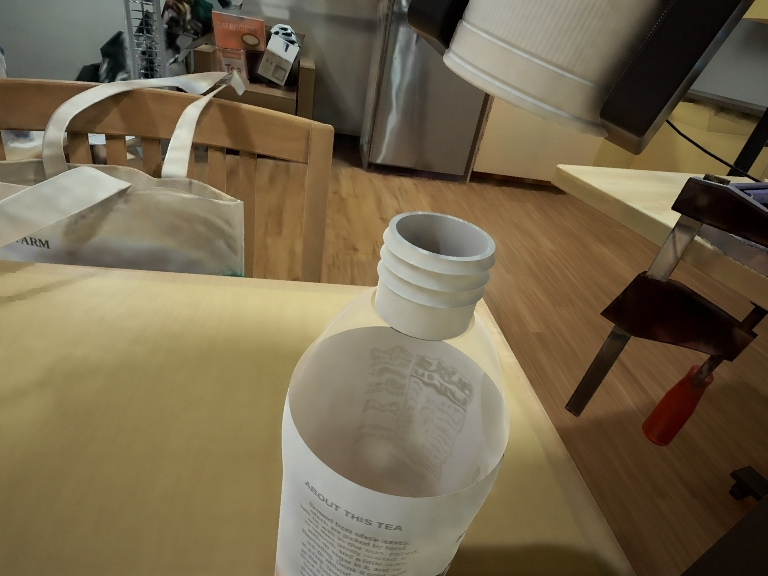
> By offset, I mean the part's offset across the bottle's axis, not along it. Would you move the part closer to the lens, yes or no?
No

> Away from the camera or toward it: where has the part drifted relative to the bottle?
Toward it

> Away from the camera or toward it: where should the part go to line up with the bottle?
Away from it

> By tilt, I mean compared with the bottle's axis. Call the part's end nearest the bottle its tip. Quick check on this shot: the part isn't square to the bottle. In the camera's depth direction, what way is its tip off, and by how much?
Away from the camera, 2°

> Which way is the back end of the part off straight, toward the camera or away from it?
Toward the camera, by 2°.

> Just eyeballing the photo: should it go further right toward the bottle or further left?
It should go further left.

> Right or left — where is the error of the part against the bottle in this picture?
Right

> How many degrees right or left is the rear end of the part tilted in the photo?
11° right.

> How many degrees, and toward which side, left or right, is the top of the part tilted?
11 degrees, right
